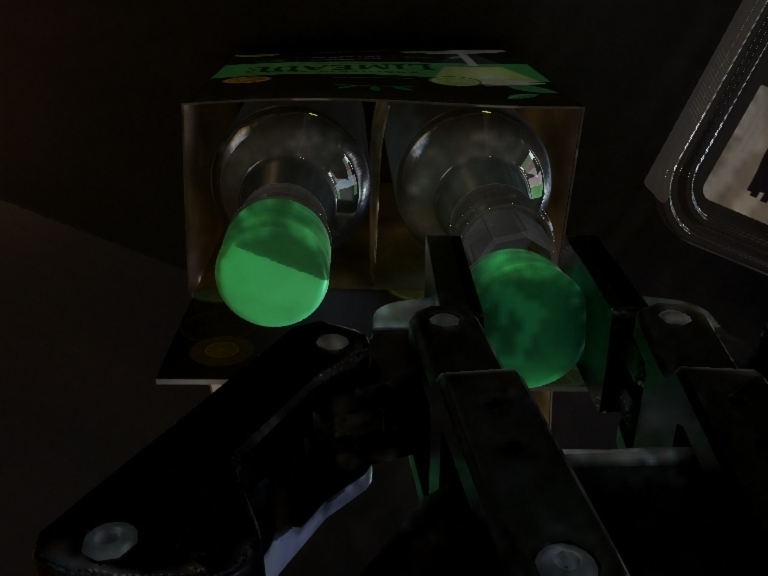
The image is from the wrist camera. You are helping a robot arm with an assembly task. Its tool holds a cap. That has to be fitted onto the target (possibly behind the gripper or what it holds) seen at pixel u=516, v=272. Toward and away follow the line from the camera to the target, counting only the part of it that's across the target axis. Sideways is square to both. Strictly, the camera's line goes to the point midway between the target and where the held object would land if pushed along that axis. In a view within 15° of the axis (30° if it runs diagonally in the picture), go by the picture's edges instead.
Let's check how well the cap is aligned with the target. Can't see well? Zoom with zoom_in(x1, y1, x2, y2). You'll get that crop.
zoom_in(390, 190, 610, 410)
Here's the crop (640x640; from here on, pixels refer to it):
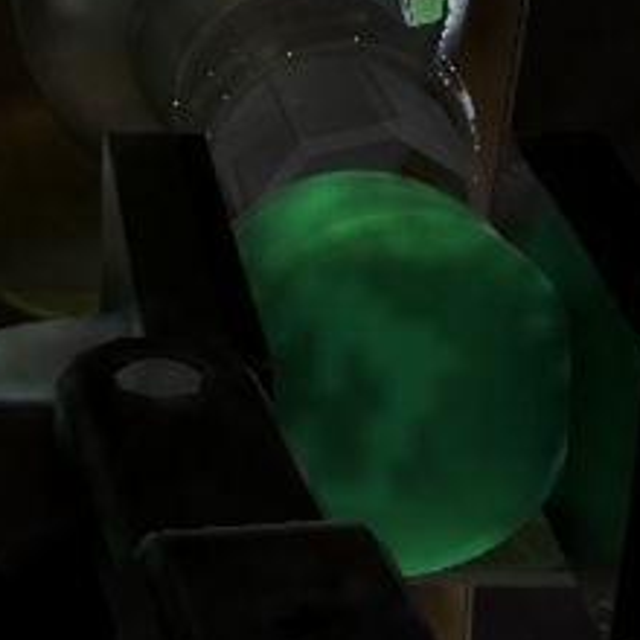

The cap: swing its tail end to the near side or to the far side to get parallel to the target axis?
far side

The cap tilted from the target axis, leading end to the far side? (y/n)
yes

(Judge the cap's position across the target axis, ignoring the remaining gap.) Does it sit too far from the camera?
Yes.

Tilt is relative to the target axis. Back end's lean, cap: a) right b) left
a

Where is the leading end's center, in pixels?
(350, 334)

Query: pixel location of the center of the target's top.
(368, 241)

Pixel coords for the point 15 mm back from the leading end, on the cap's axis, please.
(392, 390)

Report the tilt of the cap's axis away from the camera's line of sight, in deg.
19°

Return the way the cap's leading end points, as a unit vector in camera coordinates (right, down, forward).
[-0.04, -0.23, 0.97]

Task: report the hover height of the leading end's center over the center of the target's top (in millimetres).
9.9 mm

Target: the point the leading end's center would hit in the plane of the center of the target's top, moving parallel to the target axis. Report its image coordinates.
(326, 279)

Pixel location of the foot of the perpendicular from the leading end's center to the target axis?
(394, 294)
